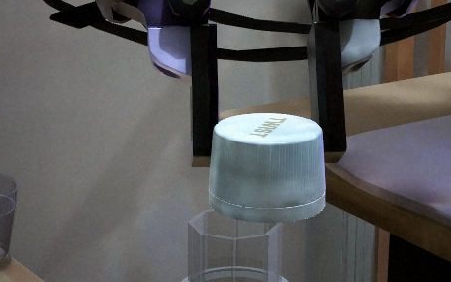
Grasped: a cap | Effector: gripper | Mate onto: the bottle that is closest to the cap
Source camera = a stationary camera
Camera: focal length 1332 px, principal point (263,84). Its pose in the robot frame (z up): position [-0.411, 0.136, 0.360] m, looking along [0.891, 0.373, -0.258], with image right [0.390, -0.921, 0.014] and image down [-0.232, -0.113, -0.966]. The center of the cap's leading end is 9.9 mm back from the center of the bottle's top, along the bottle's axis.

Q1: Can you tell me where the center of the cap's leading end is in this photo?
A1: (267,202)

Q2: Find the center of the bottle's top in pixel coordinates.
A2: (235,222)

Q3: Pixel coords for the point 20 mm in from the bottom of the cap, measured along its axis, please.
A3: (268,132)

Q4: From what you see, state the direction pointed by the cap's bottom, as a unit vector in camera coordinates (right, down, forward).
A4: [-0.02, 0.97, 0.26]

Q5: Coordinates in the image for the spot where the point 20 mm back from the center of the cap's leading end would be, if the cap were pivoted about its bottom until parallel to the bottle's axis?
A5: (268,132)

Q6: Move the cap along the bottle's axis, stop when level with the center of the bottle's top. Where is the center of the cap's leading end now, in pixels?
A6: (266,235)

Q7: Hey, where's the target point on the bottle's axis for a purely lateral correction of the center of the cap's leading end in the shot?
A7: (235,189)

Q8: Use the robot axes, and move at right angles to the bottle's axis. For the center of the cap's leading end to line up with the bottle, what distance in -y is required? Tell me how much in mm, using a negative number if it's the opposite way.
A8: -12

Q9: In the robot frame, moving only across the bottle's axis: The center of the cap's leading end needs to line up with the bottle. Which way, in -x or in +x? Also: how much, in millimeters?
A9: +x, 6 mm

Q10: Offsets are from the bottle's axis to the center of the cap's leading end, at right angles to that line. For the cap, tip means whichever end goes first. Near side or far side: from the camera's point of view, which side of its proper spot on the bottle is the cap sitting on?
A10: Near side

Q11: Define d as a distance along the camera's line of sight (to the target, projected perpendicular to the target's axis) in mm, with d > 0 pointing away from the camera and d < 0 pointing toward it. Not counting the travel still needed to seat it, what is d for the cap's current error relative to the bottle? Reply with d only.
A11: -10

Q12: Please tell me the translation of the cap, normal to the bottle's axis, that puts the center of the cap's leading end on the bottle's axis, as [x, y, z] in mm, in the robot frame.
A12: [5.7, 12.0, 0.0]

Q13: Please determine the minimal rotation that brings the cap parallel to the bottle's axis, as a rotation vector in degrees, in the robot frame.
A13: [0, 0, 0]
